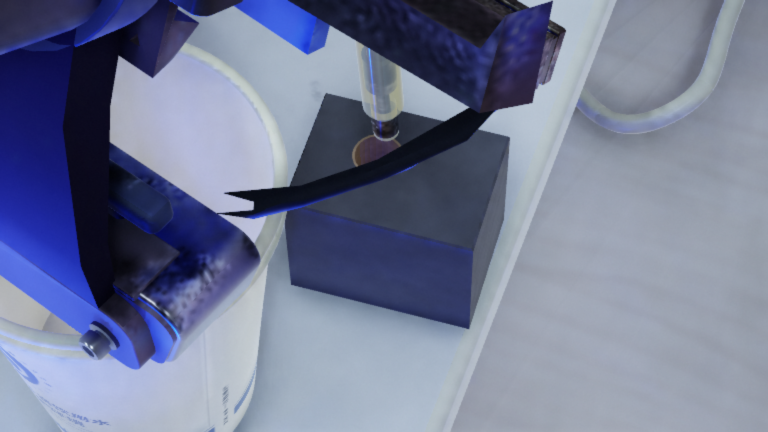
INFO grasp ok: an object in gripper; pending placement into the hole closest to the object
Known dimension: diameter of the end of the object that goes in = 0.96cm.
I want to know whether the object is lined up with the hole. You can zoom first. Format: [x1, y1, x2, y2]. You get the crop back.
[290, 30, 470, 210]
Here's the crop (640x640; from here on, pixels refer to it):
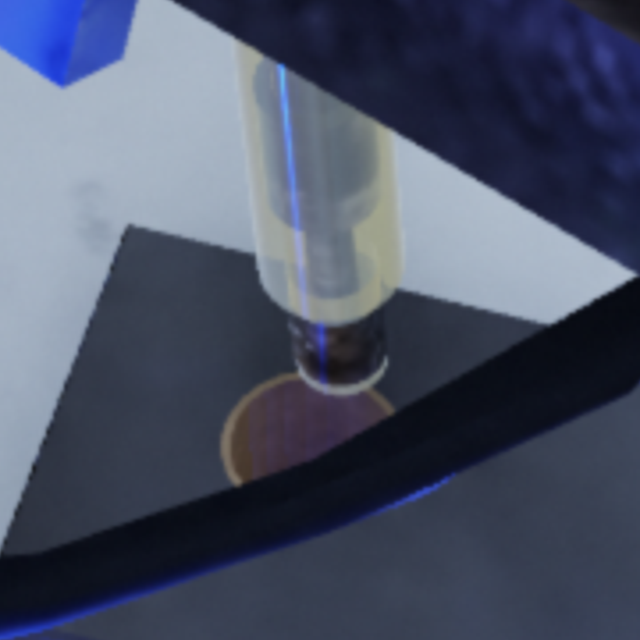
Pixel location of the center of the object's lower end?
(342, 358)
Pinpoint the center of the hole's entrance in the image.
(313, 446)
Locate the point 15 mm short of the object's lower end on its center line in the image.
(328, 226)
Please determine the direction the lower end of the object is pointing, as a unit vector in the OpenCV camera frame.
[0.06, 0.53, 0.84]
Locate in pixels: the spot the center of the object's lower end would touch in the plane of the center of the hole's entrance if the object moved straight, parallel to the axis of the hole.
(342, 375)
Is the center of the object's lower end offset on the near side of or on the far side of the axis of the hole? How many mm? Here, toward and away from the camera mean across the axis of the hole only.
5.6 mm to the far side
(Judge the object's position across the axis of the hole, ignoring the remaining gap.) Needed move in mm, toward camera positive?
5.6 mm
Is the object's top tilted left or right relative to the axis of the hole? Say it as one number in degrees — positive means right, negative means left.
-2.7
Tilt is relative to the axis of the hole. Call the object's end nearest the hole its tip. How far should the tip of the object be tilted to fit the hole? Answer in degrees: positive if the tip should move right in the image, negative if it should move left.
-2.7°
